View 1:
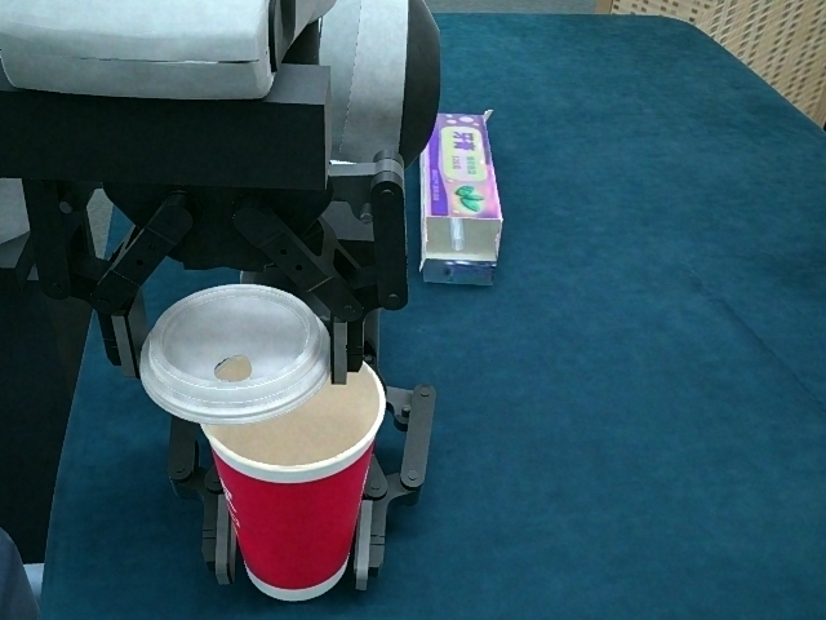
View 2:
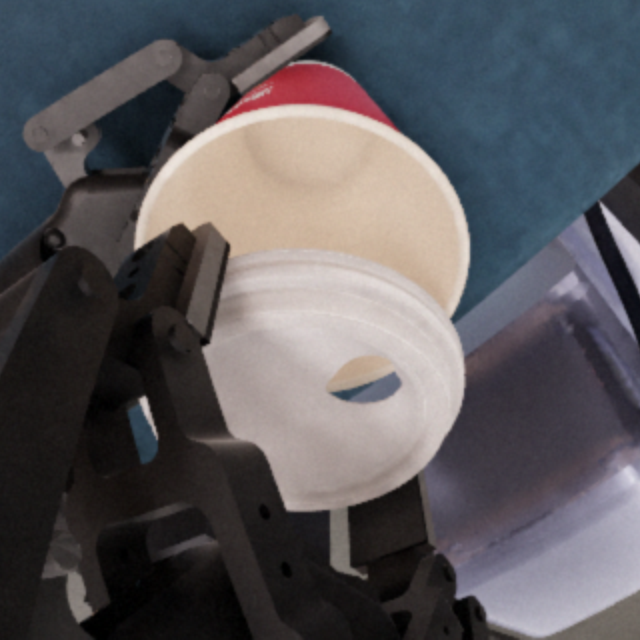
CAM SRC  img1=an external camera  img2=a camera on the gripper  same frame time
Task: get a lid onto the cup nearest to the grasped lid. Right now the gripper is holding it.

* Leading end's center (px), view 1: (238, 358)
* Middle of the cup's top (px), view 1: (293, 398)
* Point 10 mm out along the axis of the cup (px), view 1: (292, 381)
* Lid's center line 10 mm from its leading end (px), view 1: (236, 340)
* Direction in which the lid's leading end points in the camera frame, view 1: [-0.05, 0.79, 0.61]
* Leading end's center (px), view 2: (299, 387)
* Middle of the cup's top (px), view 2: (301, 272)
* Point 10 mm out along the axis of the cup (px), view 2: (299, 296)
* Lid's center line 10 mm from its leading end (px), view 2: (298, 415)
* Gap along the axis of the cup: 5 mm
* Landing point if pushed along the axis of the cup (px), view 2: (300, 373)
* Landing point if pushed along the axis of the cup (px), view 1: (239, 367)
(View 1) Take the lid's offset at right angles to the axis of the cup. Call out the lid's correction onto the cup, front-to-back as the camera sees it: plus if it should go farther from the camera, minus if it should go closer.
-22 mm
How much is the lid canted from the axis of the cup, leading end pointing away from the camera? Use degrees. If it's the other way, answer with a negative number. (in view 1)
-1.0
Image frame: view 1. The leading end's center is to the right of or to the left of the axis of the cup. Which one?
Left
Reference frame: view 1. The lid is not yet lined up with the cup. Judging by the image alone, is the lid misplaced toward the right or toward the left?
Toward the left
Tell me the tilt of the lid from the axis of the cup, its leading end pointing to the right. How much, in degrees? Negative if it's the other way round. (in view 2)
0.1
